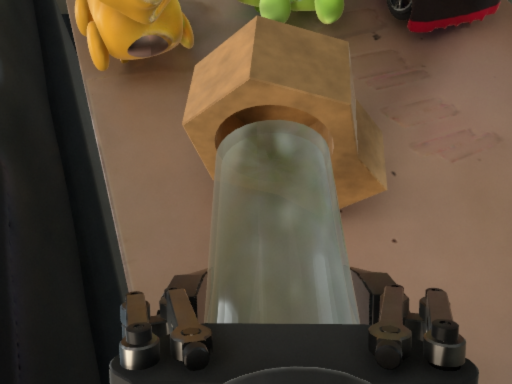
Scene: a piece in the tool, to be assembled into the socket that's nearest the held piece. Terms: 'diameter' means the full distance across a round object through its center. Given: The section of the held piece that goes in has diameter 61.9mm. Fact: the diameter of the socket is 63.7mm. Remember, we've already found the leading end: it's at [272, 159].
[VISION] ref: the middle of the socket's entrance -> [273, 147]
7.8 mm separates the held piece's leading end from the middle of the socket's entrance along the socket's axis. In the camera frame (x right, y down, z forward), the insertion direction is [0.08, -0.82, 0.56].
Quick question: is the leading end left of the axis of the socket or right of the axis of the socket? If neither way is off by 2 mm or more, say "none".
none

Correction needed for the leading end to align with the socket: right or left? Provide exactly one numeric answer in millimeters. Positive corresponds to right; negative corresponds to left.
0

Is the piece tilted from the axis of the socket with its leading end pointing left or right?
Left

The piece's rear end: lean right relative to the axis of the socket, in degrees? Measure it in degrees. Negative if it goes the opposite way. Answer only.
6

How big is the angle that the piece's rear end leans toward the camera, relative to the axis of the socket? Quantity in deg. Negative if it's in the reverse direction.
1
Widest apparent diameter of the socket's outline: 119 px
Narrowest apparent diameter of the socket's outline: 76 px
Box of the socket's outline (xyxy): [214, 105, 333, 181]
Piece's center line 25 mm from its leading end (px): [274, 198]
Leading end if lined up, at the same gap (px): [272, 158]
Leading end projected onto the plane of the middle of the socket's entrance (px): [273, 147]
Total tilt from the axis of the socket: 6°
